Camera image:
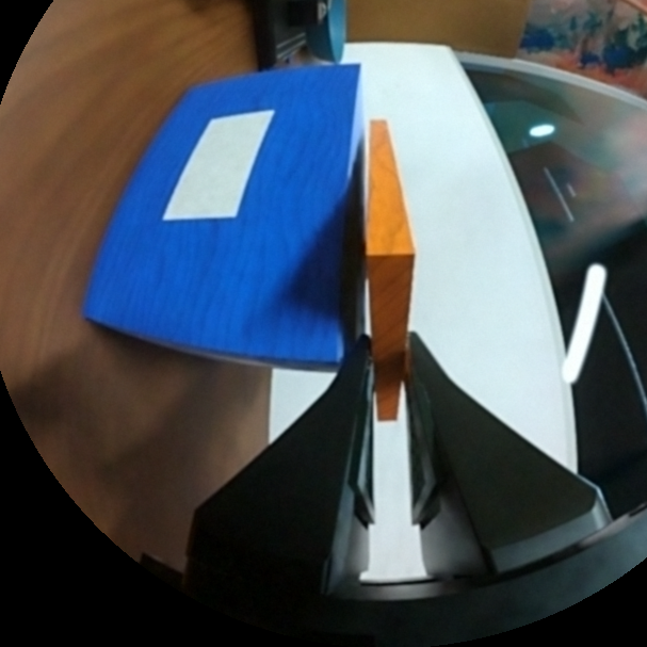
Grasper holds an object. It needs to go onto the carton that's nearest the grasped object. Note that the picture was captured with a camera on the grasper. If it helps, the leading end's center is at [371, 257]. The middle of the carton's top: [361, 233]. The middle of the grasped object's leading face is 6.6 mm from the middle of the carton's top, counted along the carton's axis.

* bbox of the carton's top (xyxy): [337, 61, 368, 374]
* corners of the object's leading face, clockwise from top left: [370, 119], [372, 258], [377, 422], [365, 254]
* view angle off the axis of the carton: 86°
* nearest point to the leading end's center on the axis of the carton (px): [372, 233]
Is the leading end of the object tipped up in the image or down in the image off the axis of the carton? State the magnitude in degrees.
1° down
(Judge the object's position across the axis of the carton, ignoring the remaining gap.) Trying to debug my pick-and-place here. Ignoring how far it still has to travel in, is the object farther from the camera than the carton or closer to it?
Closer
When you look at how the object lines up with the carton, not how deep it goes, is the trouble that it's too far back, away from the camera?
No
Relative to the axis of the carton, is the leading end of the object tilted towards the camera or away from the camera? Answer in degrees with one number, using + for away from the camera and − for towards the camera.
-1
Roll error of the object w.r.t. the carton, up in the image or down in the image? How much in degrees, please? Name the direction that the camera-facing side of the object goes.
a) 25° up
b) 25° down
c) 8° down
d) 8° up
a
